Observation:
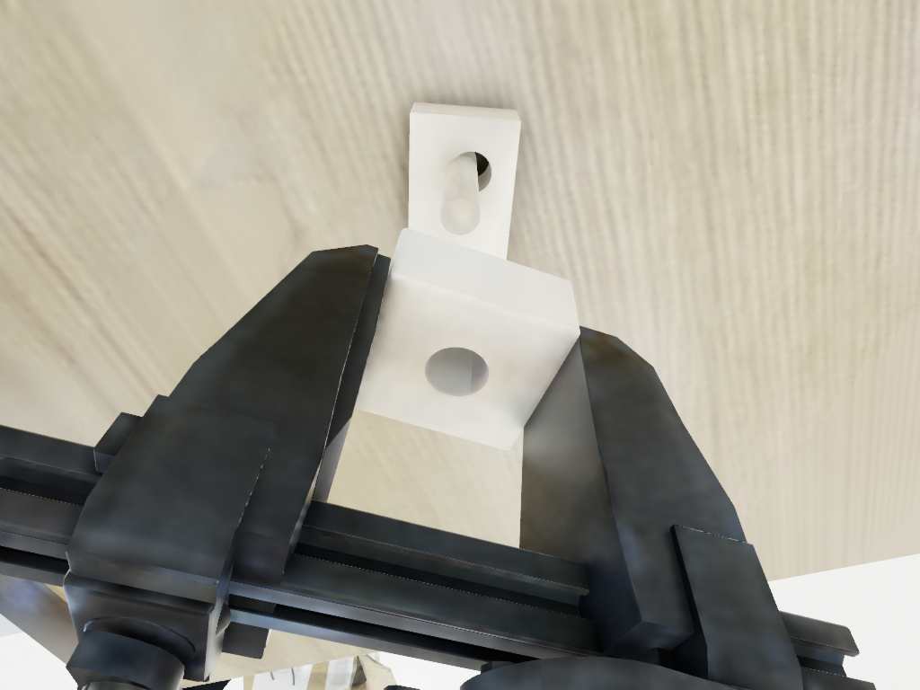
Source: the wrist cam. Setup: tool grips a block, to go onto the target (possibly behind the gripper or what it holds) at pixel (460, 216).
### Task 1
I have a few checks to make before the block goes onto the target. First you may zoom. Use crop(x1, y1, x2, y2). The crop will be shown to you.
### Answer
crop(310, 100, 670, 460)
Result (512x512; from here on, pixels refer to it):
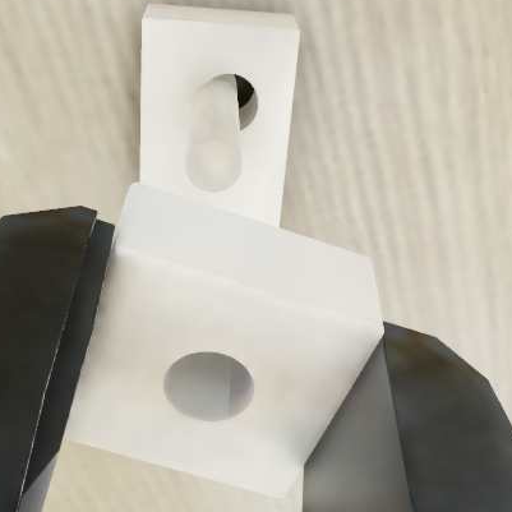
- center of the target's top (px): (213, 166)
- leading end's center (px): (216, 312)
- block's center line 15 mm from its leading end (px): (209, 389)
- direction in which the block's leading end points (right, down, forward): [0.06, -0.62, 0.78]
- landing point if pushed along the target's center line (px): (217, 208)
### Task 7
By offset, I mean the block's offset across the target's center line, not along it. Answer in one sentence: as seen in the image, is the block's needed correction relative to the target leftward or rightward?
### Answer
Its needed correction is leftward.
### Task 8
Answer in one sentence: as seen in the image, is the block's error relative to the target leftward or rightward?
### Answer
Its error is rightward.
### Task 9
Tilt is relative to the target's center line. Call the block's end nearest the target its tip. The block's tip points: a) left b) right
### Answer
b
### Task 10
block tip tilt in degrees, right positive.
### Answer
3
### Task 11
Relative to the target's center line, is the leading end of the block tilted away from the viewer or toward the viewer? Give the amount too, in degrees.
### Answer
toward, 6 degrees
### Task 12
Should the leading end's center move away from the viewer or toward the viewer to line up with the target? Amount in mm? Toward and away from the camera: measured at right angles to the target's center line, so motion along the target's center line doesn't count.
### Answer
toward, 7.1 mm
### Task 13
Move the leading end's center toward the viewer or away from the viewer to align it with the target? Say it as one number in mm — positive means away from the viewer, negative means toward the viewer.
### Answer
-7.1
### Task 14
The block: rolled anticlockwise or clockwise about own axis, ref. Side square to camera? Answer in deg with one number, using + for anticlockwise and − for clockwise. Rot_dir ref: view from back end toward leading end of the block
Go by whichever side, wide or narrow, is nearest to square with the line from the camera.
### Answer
-14
